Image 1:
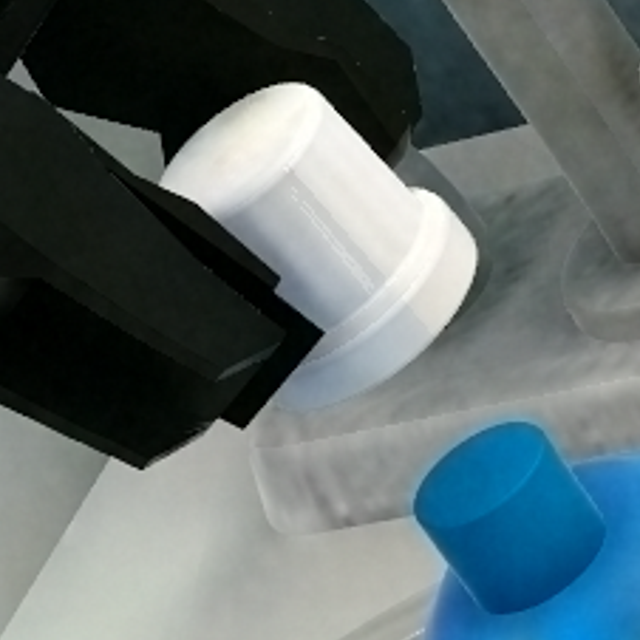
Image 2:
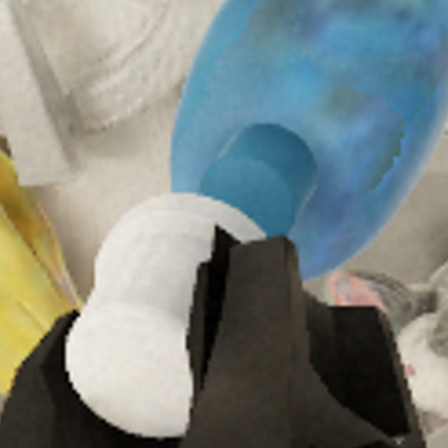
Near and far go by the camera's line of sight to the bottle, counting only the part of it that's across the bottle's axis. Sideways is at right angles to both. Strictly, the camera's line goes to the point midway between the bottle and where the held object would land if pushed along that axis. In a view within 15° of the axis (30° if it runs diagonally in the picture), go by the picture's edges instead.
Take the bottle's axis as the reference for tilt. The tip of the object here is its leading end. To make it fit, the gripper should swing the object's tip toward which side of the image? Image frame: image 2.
Right
